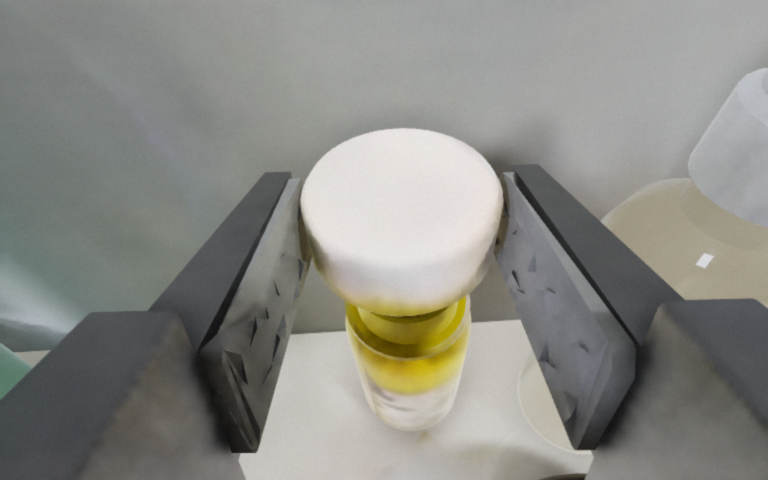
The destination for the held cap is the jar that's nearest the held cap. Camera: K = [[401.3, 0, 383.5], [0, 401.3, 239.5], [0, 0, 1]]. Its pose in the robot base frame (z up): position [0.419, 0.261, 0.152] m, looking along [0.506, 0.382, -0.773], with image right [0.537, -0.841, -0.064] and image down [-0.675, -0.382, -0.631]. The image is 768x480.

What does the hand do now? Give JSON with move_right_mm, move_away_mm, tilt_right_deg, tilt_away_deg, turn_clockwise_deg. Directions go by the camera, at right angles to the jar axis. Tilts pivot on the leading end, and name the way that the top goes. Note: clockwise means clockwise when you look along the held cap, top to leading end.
{"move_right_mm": 0.6, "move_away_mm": 9.3, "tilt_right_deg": -1, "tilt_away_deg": -2, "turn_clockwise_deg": 0}
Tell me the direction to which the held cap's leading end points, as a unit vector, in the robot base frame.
[-0.04, 0.00, -1.00]
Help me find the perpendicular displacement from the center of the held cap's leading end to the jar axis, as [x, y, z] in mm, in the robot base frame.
[8.2, 4.5, 0.0]
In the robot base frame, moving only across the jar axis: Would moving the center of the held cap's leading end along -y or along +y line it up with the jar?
+y
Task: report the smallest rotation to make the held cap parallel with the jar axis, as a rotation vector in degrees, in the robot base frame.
[0, -3, 0]
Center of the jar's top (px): [406, 274]
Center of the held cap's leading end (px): [401, 242]
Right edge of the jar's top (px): [461, 272]
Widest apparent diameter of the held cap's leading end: 179 px
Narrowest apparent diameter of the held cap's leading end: 136 px
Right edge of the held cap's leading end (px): [490, 240]
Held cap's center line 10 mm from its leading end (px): [400, 201]
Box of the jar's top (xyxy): [352, 232, 460, 323]
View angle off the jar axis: 34°
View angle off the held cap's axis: 41°
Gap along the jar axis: 24 mm
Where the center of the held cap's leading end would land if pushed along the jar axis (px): [404, 309]
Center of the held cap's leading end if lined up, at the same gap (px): [403, 204]
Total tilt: 3°
